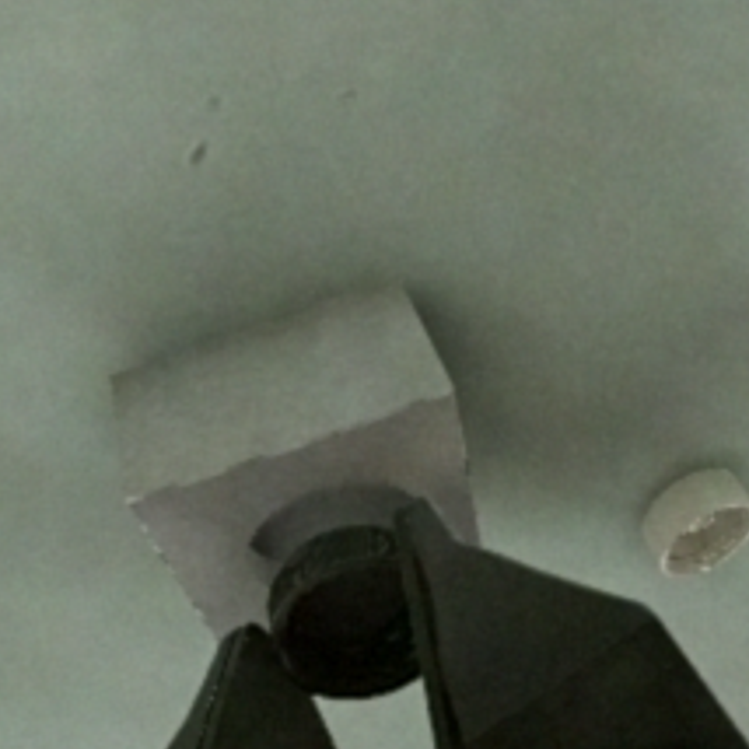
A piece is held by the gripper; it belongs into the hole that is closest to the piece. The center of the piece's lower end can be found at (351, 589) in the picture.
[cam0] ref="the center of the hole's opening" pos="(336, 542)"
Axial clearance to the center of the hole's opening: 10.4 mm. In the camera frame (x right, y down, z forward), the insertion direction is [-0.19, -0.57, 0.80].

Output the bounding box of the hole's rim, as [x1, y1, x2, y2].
[246, 482, 422, 594]
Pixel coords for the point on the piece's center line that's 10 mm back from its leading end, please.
(362, 625)
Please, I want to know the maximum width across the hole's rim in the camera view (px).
181 px
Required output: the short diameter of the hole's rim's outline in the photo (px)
103 px
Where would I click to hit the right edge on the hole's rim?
(422, 514)
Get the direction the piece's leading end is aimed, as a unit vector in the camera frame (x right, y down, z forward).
[-0.09, -0.30, 0.95]
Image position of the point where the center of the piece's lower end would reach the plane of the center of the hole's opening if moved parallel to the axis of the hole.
(337, 542)
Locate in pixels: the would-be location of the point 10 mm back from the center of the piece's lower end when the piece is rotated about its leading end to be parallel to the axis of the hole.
(367, 637)
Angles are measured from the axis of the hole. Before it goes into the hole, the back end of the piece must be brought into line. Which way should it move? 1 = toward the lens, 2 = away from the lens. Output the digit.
2
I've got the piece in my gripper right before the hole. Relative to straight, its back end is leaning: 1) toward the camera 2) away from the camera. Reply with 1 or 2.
1
